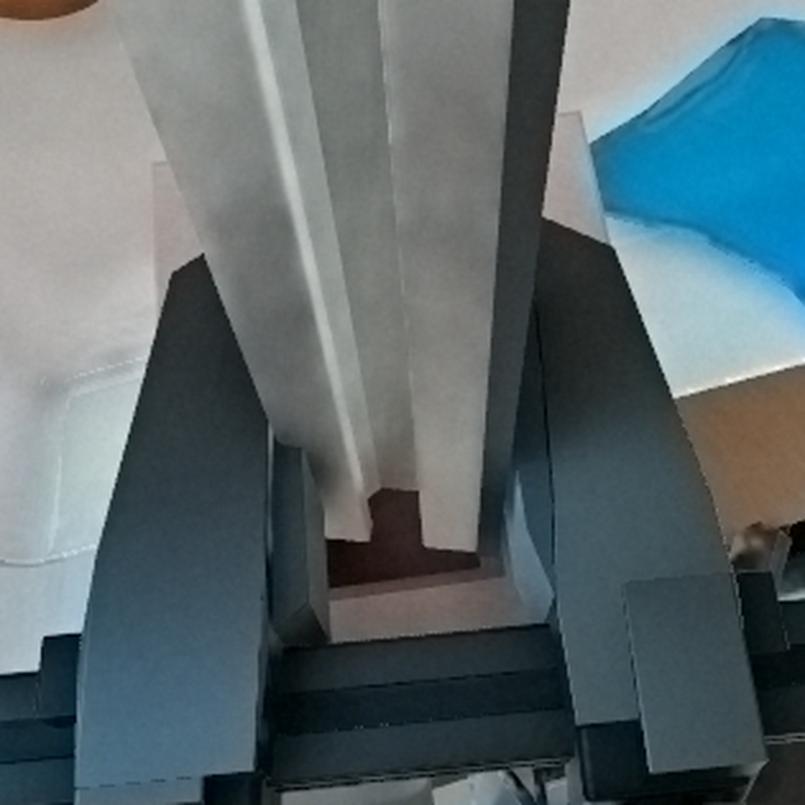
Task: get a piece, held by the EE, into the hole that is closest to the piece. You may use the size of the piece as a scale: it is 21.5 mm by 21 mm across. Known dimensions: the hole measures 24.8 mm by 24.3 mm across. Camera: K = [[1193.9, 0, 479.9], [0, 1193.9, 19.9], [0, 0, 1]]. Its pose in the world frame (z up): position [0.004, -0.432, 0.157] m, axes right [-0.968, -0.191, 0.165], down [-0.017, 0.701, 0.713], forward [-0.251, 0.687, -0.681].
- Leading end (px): [413, 455]
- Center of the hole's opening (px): [382, 479]
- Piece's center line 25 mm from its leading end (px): [406, 381]
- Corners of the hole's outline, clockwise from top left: [278, 398], [463, 371], [492, 565], [292, 599]
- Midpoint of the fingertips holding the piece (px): [399, 286]
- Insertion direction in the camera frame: [-0.05, 0.51, 0.86]
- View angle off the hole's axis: 10 deg
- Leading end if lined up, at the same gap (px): [379, 457]
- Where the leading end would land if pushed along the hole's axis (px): [412, 477]
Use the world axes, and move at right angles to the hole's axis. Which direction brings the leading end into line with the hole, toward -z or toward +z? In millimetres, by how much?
0 mm
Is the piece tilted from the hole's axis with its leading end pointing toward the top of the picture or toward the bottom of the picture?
Down
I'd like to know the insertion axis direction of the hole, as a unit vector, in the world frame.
[-0.17, 0.96, -0.23]
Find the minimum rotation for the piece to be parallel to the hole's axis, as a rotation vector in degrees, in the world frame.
[-6, -1, -1]
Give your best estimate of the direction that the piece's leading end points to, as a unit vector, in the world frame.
[-0.19, 0.97, -0.13]
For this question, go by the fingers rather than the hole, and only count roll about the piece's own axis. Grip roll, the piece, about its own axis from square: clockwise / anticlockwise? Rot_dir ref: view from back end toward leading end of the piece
Clockwise
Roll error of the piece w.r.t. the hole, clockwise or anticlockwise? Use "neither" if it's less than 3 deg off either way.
Clockwise
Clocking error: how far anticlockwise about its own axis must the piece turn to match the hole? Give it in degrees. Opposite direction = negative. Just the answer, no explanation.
14
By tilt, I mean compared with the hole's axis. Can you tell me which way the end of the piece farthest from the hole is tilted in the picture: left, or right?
Left
